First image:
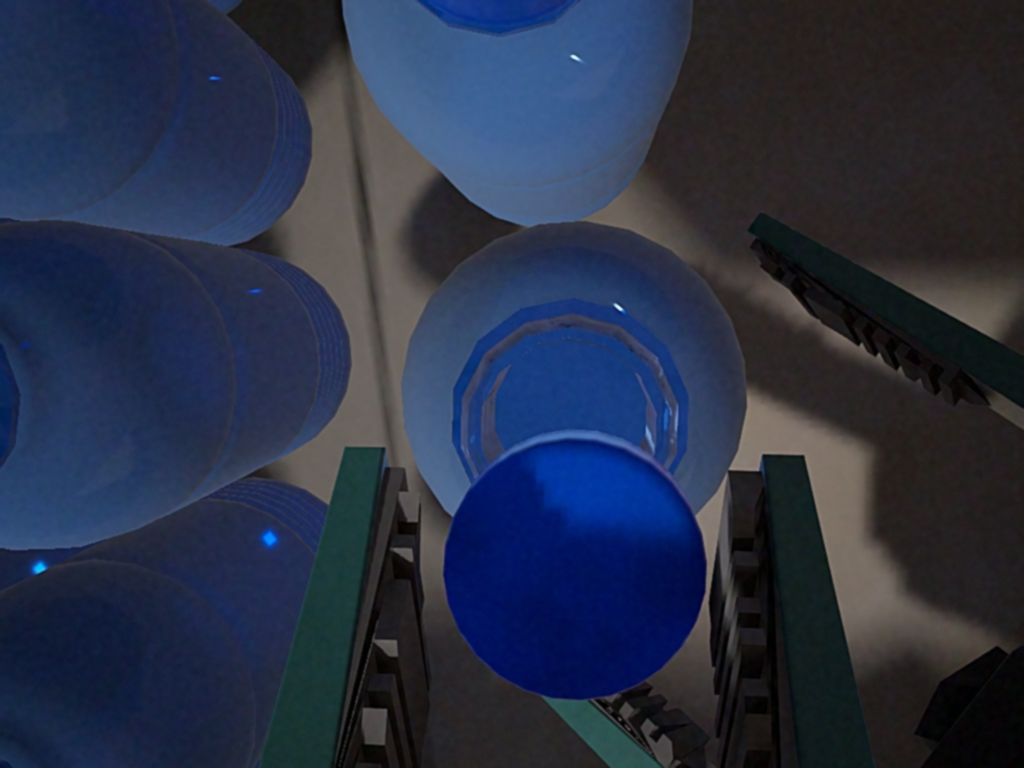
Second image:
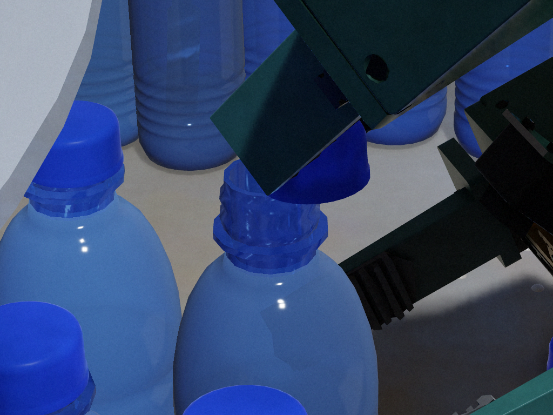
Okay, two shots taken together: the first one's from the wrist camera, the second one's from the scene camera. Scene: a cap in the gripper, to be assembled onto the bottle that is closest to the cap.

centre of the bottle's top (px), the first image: (568,429)
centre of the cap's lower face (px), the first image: (575,554)
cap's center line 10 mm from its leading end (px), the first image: (574,566)
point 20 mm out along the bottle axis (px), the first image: (565,449)
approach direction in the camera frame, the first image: [0.06, -0.06, 1.00]
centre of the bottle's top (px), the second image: (268,174)
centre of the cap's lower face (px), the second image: (314,178)
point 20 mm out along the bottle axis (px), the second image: (266,106)
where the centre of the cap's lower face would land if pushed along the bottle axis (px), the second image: (314,187)
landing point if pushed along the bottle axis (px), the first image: (575,549)
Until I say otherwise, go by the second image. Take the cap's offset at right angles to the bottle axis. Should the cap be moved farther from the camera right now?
Yes
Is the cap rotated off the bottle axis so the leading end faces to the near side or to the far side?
near side
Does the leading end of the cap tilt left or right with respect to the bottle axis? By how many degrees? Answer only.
3.1 degrees right
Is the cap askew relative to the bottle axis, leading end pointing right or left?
right
